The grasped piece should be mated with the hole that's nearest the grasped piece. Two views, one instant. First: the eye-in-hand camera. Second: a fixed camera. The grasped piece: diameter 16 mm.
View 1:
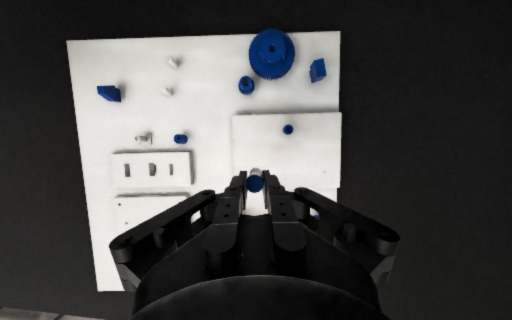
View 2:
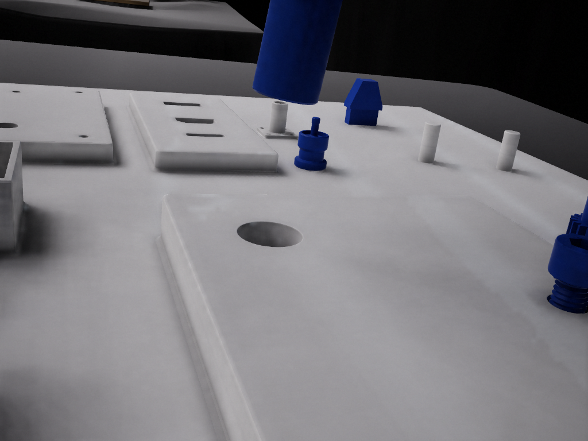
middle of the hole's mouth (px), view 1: (255, 173)
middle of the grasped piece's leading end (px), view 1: (255, 178)
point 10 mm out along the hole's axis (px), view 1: (255, 174)
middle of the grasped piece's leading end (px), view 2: (284, 96)
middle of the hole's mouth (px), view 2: (270, 233)
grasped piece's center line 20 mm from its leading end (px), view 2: (304, 10)
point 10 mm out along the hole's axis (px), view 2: (274, 196)
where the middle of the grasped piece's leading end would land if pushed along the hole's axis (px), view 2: (269, 232)
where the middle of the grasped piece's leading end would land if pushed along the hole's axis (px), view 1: (255, 173)
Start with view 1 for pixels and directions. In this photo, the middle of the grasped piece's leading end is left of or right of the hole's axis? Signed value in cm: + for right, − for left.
-0.04
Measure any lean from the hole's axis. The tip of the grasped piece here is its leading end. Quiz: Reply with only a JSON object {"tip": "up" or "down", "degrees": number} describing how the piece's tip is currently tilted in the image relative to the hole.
{"tip": "down", "degrees": 7}
